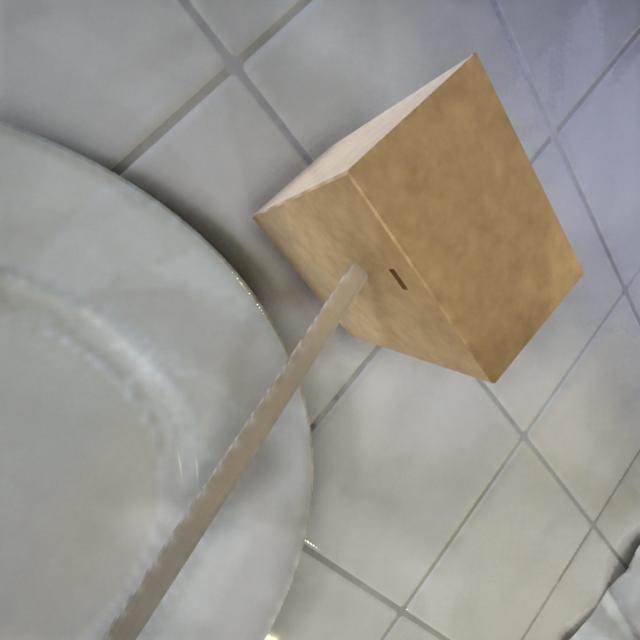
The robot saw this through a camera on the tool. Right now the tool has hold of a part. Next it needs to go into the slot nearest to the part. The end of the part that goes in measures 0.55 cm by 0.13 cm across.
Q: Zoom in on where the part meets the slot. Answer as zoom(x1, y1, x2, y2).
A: zoom(220, 210, 420, 410)
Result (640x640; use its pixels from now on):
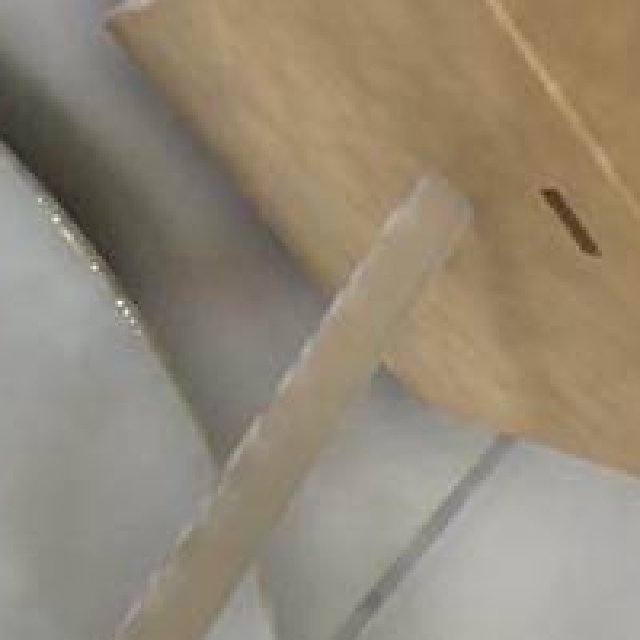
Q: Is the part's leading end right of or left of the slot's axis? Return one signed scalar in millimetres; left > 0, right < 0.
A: 8.0
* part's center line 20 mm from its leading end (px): (305, 408)
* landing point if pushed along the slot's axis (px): (479, 160)
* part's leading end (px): (450, 189)
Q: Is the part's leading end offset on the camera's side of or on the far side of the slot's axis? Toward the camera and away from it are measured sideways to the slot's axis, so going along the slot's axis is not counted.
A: far side
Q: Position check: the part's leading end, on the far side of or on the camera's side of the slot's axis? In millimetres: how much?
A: 3.4 mm to the far side
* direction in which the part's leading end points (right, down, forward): [0.53, -0.79, 0.31]
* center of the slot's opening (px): (571, 222)
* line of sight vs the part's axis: 63°
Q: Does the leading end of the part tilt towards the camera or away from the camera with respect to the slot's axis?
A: away
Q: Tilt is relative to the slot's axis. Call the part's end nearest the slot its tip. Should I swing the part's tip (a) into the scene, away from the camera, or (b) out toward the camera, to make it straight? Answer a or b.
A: b
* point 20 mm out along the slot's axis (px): (381, 421)
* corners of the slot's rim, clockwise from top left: (537, 188), (555, 188), (604, 256), (586, 255)
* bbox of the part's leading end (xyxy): [422, 163, 478, 213]
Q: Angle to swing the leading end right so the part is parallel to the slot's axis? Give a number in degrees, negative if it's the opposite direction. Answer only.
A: 10
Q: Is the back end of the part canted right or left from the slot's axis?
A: right
